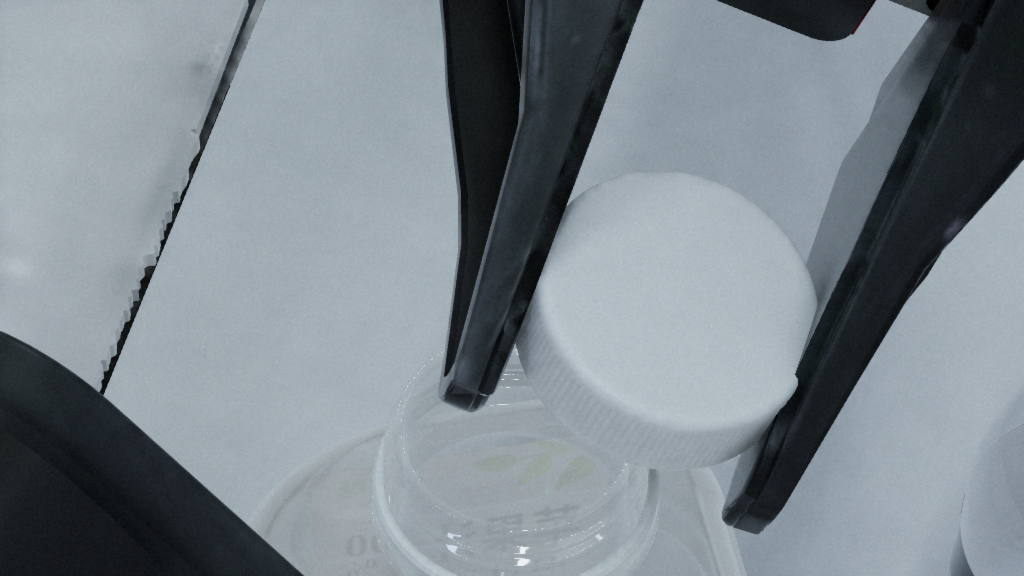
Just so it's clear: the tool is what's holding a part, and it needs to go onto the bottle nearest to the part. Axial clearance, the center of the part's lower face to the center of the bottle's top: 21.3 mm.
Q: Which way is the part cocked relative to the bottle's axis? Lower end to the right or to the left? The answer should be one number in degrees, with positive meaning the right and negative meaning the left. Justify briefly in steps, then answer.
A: Lower end at (654, 338)
10 mm back along its center line: (676, 303)
If it were straight, that would be at (658, 291)
The difference has a component of 18.5 px to the right
At about 7.63 px/mm, that's 18.5 / 7.63 = 2.4 mm
Its upper end leans asin(2.4 / 10) = 14° that way, so its lower end points to the left
=> -14

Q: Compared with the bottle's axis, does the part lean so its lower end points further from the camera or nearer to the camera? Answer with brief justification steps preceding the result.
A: Lower end at (654, 338)
10 mm back along its center line: (676, 303)
If it were straight, that would be at (658, 291)
The difference has a component of 8.6 px nearer to the camera
At about 5.97 px/mm, that's 8.6 / 5.97 = 1.4 mm
Its upper end leans asin(1.4 / 10) = 8° that way, so its lower end points further from the camera
=> Further
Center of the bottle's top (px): (517, 428)
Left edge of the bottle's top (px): (391, 420)
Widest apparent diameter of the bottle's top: 251 px
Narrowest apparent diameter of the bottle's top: 203 px
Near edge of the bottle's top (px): (509, 533)
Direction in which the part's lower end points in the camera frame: [-0.25, 0.47, 0.85]
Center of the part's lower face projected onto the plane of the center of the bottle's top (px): (646, 431)
